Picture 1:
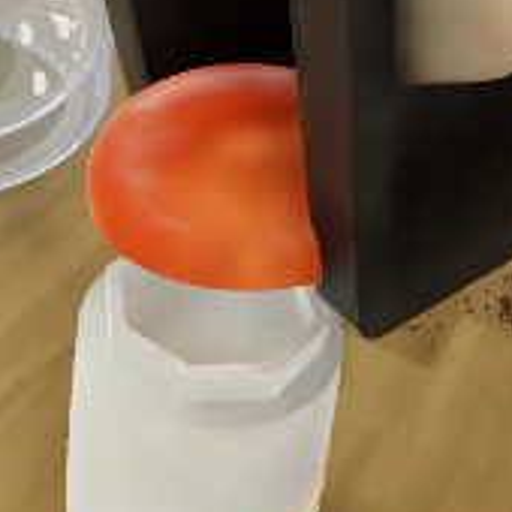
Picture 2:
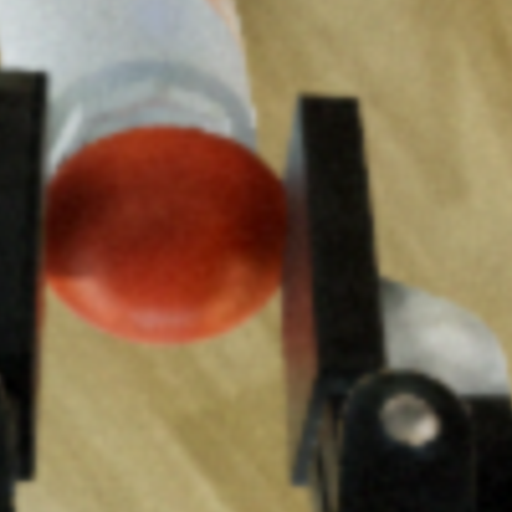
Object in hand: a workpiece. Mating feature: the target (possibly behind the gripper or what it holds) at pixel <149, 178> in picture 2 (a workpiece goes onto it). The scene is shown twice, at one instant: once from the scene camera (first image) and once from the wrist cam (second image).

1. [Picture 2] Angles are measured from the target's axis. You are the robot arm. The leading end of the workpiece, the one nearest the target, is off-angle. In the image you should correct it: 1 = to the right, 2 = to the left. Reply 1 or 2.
2

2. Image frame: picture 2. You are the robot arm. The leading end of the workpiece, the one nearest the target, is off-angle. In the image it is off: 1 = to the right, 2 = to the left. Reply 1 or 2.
1

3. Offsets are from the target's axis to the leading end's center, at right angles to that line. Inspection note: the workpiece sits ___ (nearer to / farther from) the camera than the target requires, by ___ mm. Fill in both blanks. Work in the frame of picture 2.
Nearer to, 2 mm

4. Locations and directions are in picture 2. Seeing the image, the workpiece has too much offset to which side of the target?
The right

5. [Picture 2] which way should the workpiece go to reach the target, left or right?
left

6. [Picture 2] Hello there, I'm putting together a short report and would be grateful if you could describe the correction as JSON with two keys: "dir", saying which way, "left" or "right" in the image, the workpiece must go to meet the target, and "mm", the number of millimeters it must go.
{"dir": "left", "mm": 1}
